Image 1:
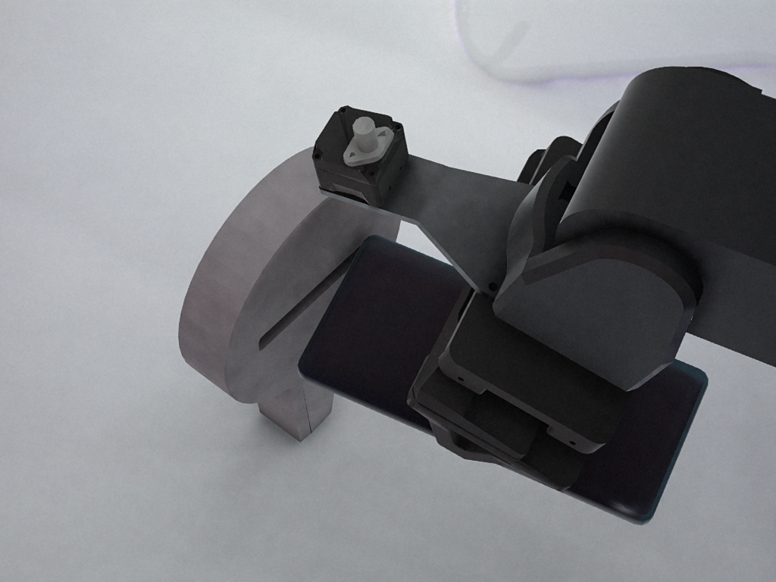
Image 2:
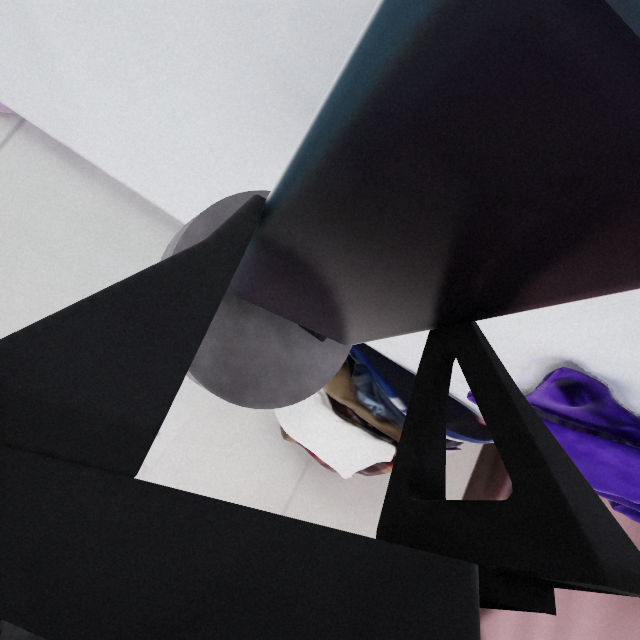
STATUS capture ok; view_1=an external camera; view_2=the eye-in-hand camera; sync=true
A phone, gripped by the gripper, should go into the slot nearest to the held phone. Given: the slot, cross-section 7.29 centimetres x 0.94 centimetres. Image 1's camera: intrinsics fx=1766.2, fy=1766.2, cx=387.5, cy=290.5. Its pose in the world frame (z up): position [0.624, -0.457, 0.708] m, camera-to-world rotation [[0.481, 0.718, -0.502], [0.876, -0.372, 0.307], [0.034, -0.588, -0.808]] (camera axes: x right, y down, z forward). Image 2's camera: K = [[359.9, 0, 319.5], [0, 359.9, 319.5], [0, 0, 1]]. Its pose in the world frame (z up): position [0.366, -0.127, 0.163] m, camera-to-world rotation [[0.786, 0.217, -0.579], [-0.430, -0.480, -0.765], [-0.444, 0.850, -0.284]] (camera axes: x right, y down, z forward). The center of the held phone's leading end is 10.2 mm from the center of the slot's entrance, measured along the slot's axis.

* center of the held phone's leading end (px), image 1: (331, 301)
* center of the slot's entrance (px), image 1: (317, 291)
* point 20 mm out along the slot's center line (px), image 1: (353, 317)
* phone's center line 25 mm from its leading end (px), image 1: (386, 325)
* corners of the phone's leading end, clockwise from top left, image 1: (367, 232), (366, 242), (295, 373), (294, 364)
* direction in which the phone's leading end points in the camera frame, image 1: [-0.91, -0.38, 0.18]
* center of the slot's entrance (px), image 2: (279, 301)
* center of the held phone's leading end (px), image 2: (288, 312)
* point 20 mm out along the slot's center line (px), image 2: (300, 300)
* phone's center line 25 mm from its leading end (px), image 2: (307, 302)
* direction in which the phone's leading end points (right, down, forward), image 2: [-0.40, 0.16, 0.91]
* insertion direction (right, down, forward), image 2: [-0.57, -0.03, 0.82]
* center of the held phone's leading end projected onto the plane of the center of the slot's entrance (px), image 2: (279, 312)
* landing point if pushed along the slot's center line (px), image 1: (313, 288)
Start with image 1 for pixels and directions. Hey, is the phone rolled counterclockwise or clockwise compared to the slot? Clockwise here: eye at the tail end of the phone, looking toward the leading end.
counterclockwise
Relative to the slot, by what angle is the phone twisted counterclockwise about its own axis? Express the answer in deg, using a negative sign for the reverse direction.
7.0
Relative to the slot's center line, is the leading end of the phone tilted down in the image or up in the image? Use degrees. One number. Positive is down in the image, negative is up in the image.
11.8
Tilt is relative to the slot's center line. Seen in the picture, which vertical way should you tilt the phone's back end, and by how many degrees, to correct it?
Down, 11.8°
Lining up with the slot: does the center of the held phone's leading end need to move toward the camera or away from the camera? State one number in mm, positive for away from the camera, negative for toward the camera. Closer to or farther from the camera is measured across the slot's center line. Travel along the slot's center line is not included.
5.8
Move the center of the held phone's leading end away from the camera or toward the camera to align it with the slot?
away
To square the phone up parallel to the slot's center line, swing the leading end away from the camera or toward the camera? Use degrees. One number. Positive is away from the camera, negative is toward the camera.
10.0
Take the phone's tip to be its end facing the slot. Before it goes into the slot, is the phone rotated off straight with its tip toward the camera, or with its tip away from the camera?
It's rotated with its tip toward the camera.
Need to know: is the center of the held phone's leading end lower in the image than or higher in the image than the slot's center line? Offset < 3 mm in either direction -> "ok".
ok
